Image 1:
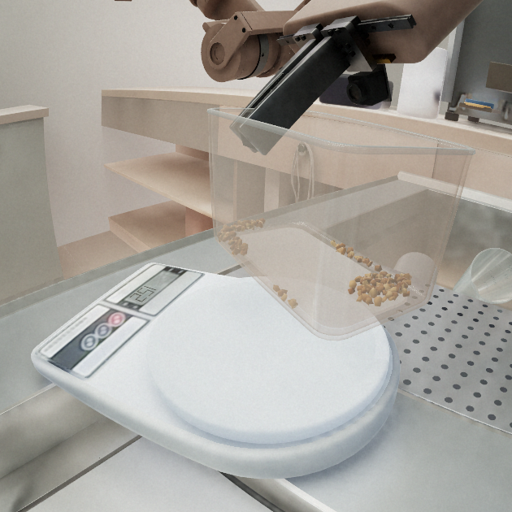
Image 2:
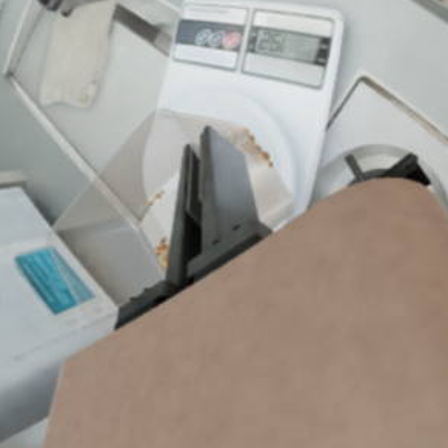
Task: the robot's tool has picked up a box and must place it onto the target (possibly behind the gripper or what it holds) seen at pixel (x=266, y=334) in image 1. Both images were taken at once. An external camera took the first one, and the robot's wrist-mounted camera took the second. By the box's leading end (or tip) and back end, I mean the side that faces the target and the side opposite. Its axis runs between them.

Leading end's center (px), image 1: [308, 267]
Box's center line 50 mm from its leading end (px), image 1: [315, 180]
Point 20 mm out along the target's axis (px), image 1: [265, 305]
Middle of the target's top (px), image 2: [208, 176]
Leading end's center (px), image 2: [203, 213]
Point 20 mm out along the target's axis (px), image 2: [194, 179]
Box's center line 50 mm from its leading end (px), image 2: [159, 229]
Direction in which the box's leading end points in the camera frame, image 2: [0.55, -0.12, 0.83]
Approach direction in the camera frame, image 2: [0.56, -0.11, 0.82]
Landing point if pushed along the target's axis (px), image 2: [228, 205]
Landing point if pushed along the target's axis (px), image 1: [306, 319]
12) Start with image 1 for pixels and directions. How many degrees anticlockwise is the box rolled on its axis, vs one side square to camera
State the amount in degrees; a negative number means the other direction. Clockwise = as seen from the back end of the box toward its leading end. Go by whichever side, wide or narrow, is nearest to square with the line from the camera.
35
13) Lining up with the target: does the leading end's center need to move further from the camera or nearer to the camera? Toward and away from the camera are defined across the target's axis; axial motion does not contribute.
Nearer
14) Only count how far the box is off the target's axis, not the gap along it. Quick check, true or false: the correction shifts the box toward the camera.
True
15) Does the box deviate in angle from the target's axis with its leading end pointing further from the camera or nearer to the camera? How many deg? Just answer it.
0°
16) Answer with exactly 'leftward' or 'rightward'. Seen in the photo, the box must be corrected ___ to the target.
leftward
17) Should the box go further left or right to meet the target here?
left
